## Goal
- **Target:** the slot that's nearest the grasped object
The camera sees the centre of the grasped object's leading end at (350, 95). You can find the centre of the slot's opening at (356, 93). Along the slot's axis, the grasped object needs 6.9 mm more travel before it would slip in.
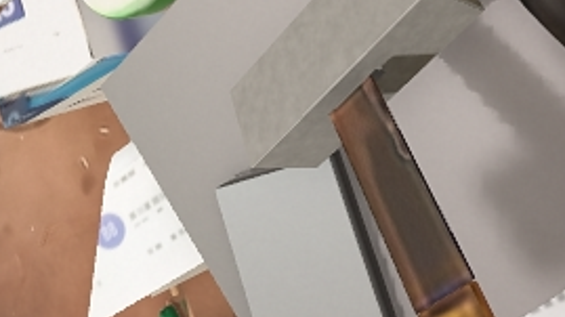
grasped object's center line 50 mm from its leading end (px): (422, 248)
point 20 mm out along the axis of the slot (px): (379, 142)
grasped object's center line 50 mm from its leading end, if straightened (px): (418, 246)
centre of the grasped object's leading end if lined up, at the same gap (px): (364, 109)
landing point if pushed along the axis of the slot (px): (342, 78)
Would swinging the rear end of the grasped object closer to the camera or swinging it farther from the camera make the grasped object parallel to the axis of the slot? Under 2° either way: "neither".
closer
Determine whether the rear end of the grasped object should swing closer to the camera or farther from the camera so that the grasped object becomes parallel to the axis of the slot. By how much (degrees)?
closer, 6°
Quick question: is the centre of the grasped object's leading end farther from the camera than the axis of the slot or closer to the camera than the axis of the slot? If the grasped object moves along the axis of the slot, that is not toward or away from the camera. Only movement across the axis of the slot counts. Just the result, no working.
closer
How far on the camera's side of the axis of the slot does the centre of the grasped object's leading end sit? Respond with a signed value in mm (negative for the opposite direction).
14.3
